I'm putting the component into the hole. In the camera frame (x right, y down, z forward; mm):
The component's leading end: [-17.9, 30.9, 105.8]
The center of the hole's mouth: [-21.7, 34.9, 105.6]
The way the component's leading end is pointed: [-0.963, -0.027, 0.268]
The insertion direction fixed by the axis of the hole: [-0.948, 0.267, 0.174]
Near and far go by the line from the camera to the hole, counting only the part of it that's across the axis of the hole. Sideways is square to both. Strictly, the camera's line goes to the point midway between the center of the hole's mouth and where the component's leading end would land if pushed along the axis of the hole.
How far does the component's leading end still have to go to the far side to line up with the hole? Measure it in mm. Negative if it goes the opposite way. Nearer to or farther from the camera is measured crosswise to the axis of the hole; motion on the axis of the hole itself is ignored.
-0.3
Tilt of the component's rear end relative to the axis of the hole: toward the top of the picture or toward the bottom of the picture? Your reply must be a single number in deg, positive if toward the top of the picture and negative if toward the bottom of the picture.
-18
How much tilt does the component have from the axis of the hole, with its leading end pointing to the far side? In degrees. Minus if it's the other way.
2
